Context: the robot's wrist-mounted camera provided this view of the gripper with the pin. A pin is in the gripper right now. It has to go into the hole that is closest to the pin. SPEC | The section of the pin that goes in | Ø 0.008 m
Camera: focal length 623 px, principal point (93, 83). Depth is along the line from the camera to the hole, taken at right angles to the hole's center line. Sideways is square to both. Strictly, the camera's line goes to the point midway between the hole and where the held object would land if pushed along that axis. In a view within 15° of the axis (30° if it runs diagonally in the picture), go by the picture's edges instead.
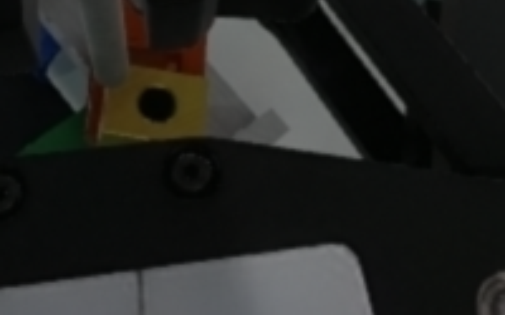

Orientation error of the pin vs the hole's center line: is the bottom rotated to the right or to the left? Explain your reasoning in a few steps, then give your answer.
Bottom at (113, 79)
30 mm back along its center line: (101, 10)
If it were straight, that would be at (133, 21)
The difference has a component of 33.2 px to the left
At about 5.23 px/mm, that's 33.2 / 5.23 = 6.3 mm
Its top leans asin(6.3 / 30) = 12° that way, so its bottom points to the right
=> right
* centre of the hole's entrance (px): (157, 104)
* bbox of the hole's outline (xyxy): [139, 87, 175, 122]
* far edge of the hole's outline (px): (164, 88)
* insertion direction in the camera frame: [-0.10, 0.37, 0.93]
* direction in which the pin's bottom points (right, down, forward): [0.10, 0.43, 0.89]
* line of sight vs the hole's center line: 23°
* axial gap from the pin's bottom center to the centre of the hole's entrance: 3.5 mm
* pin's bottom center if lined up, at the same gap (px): (160, 99)
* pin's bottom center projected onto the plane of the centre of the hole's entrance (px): (111, 85)
